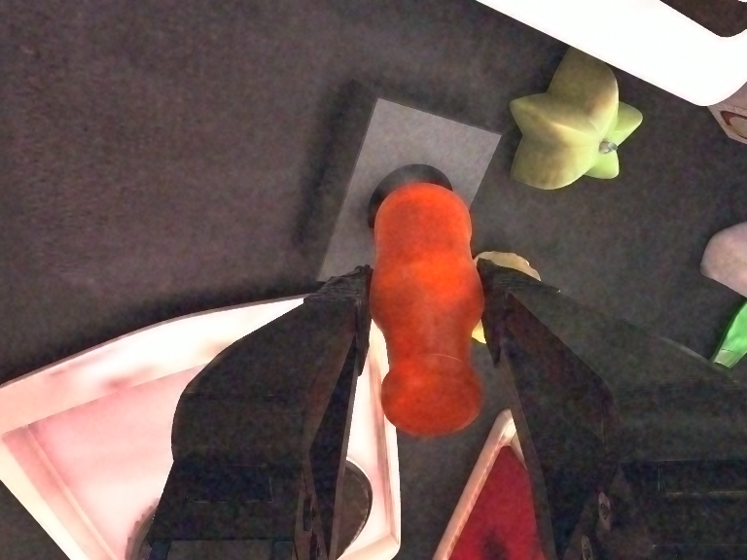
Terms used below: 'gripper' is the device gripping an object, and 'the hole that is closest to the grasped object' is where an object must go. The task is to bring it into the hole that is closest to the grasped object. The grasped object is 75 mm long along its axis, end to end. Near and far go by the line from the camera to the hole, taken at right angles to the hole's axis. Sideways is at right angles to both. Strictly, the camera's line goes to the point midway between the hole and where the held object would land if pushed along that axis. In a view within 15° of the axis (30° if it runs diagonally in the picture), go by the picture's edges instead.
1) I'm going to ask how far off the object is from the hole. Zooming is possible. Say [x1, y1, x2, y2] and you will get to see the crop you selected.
[297, 70, 747, 520]
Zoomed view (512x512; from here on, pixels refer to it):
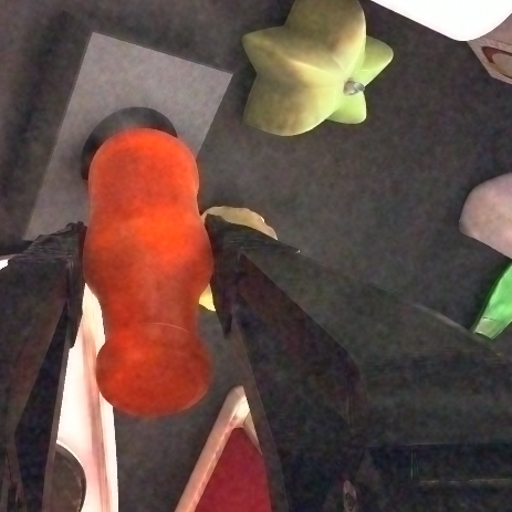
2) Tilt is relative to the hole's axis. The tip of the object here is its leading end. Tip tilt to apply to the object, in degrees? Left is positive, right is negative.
+20°
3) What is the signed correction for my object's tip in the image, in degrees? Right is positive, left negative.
-20°
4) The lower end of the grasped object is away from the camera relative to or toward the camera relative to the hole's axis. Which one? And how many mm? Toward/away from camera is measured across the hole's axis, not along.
0 mm
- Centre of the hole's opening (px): [130, 157]
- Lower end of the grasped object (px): [142, 172]
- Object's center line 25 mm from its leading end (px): [145, 225]
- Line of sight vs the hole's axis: 36°
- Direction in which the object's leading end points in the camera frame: [0.04, -0.61, 0.79]
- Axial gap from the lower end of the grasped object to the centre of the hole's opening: 9 mm
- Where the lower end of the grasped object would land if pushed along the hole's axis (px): [129, 159]
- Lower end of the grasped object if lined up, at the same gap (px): [144, 170]
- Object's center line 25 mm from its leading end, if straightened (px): [186, 216]
